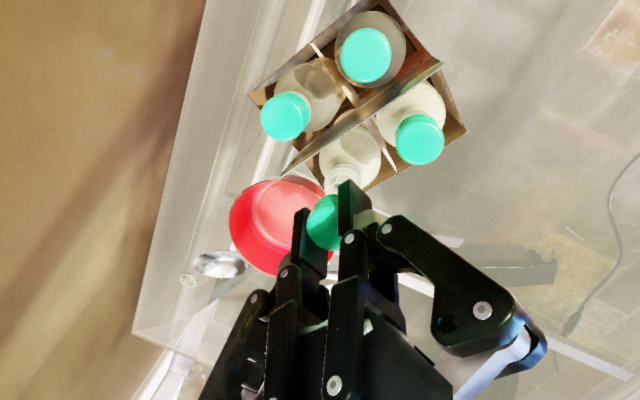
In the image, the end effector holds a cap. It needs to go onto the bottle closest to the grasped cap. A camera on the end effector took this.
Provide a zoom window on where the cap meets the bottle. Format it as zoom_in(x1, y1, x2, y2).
zoom_in(280, 160, 380, 260)
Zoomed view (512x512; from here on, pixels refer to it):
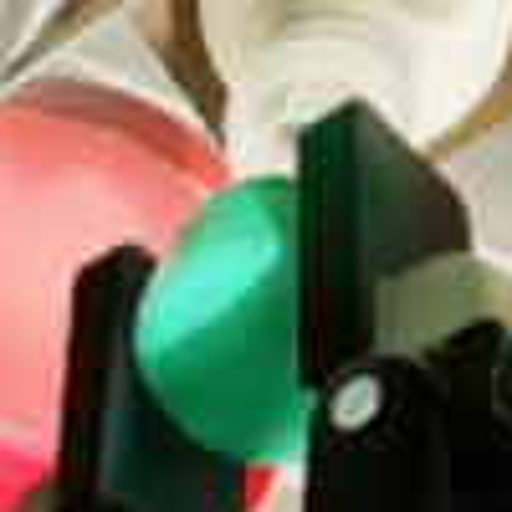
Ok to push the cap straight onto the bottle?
No. Tilt the cap's rear end 4 degrees right, pivoting on its leading end. Then guide it straight on.
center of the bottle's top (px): (309,186)
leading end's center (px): (288,280)
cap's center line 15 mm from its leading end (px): (260,349)
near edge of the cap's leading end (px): (315,175)
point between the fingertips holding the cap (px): (274,242)
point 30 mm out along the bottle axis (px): (278,305)
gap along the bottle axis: 24.5 mm
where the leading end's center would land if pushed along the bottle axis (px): (312,185)
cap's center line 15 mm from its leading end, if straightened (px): (270,349)
